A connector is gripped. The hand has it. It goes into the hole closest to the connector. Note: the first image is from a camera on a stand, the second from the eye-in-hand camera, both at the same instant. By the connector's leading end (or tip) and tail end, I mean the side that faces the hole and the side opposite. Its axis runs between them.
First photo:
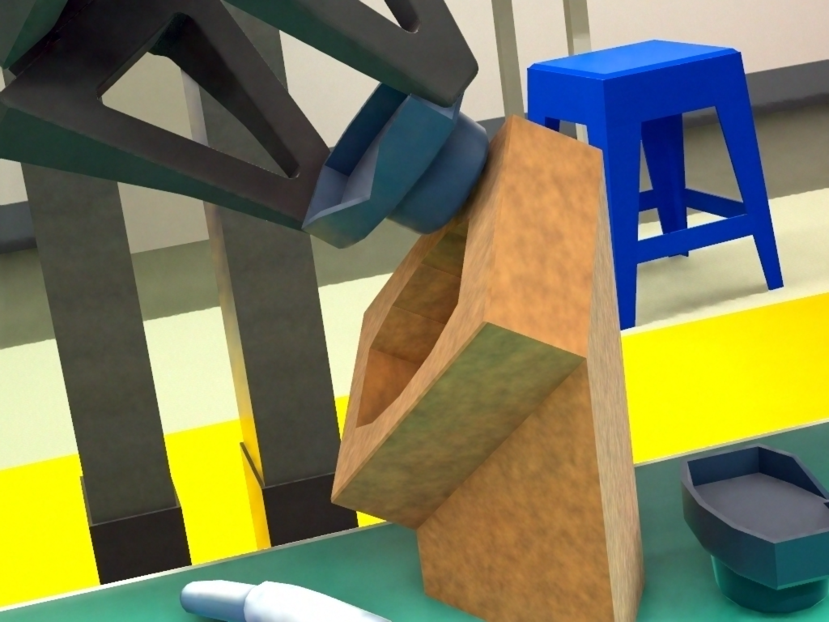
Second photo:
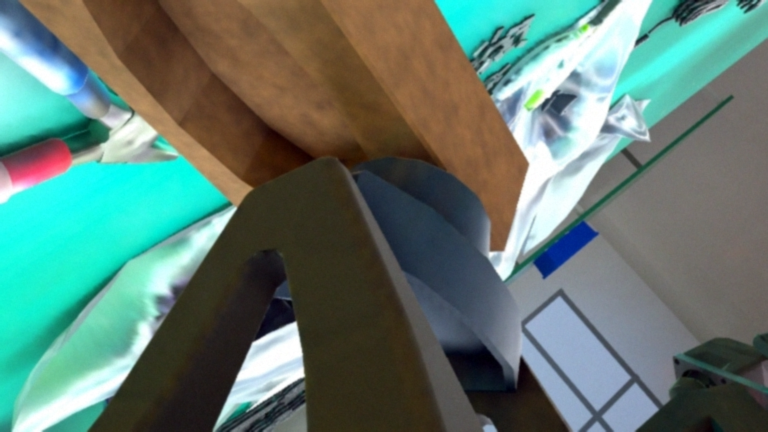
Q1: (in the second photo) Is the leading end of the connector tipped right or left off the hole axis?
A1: left
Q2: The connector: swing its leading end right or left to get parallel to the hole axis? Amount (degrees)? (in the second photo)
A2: right, 7°
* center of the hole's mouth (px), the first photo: [410, 327]
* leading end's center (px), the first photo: [458, 185]
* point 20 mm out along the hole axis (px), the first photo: [325, 296]
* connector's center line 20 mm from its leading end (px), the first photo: [377, 141]
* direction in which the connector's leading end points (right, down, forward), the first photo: [0.86, 0.44, 0.27]
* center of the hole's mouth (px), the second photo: [243, 109]
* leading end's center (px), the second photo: [417, 202]
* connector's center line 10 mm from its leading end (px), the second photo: [405, 254]
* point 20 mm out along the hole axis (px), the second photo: [186, 203]
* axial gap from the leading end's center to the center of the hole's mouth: 2 mm
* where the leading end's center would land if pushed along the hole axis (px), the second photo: [421, 191]
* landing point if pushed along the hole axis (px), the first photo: [468, 189]
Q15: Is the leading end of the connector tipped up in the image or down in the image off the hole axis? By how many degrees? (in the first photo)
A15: down, 7°
